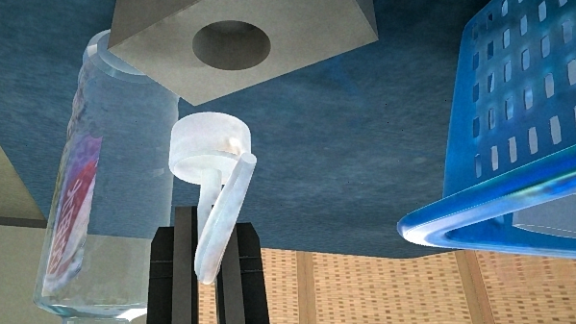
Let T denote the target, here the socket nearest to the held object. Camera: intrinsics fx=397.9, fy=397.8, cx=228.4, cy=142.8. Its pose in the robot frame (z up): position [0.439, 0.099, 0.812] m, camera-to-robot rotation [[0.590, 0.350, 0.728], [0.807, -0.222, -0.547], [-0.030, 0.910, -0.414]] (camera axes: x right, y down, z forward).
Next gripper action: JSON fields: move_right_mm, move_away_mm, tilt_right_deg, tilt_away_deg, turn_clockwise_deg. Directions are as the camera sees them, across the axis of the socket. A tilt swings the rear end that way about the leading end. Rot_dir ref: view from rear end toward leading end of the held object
{"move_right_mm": 6.7, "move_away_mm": -8.2, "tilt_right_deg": -2, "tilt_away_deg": 4, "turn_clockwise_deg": 0}
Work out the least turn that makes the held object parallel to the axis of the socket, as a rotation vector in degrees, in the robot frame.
[4, 2, 0]
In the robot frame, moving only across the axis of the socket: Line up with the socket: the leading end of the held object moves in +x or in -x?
-x
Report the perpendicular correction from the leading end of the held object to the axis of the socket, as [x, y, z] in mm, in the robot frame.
[-2.2, 10.3, 0.0]
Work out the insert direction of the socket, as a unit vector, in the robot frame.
[0.00, 0.00, -1.00]
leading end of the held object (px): (211, 131)
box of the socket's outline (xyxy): [191, 20, 270, 70]
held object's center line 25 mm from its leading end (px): (209, 190)
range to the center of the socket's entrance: 16.8 cm
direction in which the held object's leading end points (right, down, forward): [0.00, -0.88, 0.48]
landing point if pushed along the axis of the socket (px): (214, 58)
